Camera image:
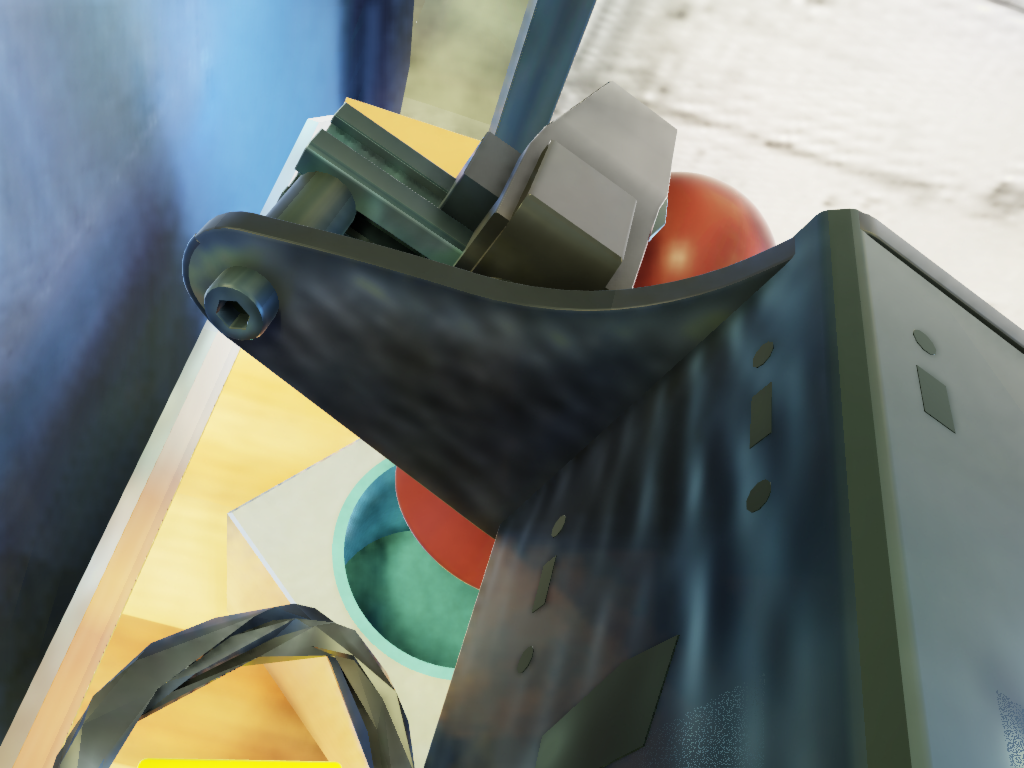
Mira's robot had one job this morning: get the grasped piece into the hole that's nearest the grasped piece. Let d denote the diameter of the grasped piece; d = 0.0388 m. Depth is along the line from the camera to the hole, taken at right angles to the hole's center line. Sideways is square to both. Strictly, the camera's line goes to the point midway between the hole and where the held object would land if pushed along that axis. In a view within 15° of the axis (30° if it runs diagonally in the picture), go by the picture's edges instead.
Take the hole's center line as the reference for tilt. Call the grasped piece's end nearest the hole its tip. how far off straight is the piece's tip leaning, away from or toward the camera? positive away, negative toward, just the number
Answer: -19.6°
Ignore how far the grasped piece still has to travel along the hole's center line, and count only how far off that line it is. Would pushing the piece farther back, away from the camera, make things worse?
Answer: Yes
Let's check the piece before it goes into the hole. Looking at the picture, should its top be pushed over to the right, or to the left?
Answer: Left
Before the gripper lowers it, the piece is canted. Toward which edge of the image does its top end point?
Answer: Right
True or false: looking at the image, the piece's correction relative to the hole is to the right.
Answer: False
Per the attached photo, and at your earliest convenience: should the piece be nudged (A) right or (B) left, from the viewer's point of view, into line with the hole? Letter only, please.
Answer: B
